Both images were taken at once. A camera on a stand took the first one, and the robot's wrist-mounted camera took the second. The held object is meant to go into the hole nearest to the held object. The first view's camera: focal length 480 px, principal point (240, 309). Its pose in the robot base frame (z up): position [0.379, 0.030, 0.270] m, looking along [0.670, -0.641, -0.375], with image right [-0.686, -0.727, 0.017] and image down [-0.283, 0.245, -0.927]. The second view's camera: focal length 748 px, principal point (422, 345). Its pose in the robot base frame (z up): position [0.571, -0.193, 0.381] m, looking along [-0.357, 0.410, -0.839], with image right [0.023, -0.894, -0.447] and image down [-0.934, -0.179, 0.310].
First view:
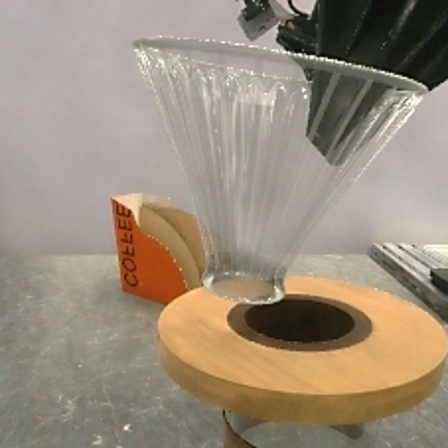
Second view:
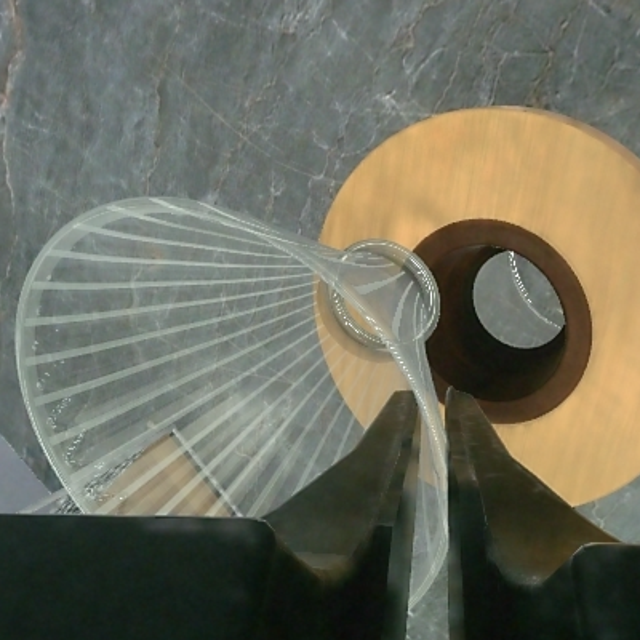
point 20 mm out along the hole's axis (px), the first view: (301, 273)
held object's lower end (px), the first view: (243, 288)
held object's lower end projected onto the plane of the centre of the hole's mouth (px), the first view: (242, 326)
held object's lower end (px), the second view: (384, 295)
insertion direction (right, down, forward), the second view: [0.45, -0.31, 0.84]
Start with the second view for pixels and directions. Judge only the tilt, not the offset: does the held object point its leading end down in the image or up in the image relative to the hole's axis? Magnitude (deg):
up, 6.2°
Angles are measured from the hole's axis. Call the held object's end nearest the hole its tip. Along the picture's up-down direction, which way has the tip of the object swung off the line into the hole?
Upward
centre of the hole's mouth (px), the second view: (485, 325)
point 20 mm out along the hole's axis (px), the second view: (457, 347)
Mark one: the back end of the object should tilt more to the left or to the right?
left
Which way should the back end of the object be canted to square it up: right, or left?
It should be canted left.
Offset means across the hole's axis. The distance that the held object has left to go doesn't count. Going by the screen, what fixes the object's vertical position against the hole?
Bring it lower
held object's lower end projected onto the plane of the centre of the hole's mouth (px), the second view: (412, 281)
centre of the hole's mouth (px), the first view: (298, 318)
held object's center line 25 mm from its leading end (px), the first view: (253, 226)
